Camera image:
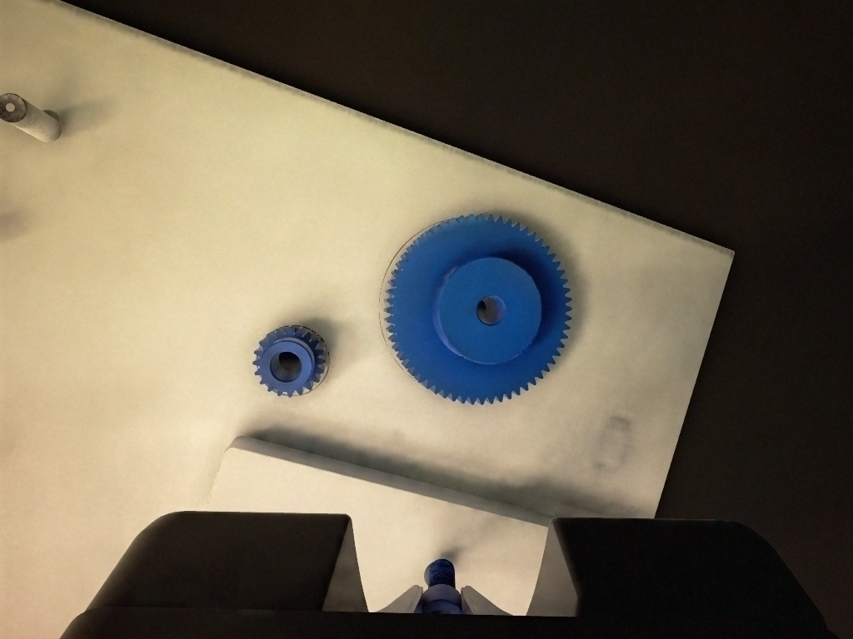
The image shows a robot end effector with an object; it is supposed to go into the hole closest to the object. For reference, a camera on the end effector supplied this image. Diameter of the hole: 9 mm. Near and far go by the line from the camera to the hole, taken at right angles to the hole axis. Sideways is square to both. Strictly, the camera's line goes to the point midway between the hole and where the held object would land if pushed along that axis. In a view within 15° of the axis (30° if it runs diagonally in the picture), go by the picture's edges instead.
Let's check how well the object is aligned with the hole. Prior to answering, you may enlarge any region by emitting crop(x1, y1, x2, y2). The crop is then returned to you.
crop(400, 510, 520, 630)
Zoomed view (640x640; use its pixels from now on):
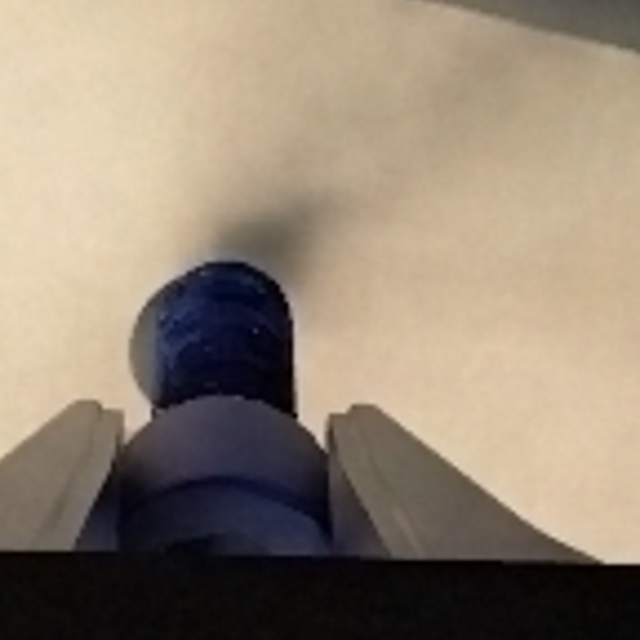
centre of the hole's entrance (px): (206, 345)
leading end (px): (224, 323)
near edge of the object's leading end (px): (200, 258)
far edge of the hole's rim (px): (232, 412)
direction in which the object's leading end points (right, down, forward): [0.03, -0.02, 1.00]
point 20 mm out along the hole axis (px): (279, 535)
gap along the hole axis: 4 mm
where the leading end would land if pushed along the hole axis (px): (211, 291)
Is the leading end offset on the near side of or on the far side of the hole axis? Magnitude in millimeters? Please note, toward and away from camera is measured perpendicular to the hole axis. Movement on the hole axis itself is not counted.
3 mm to the near side
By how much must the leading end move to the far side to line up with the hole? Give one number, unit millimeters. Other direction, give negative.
3
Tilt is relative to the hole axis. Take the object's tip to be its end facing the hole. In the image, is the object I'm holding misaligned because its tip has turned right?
Yes
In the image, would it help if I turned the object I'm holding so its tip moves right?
No
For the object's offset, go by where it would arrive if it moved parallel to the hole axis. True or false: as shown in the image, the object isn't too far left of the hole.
True
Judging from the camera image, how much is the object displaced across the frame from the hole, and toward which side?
1 mm toward the right
